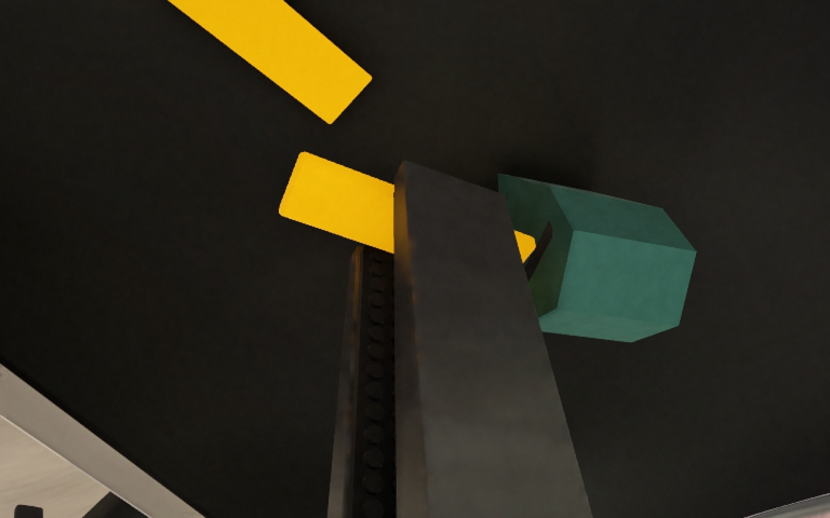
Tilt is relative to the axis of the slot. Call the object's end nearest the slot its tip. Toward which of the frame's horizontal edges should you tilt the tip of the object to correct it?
Toward the top edge

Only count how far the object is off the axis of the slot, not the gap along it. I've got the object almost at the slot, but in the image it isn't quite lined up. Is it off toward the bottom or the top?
bottom

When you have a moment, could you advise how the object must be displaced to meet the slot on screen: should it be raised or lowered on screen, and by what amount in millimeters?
Raised, 2.3 mm

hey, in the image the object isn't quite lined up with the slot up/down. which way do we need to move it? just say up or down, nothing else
up

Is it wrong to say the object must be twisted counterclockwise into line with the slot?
No

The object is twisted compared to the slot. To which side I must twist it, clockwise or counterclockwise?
Counterclockwise

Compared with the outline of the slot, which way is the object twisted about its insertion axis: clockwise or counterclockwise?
It's twisted clockwise.
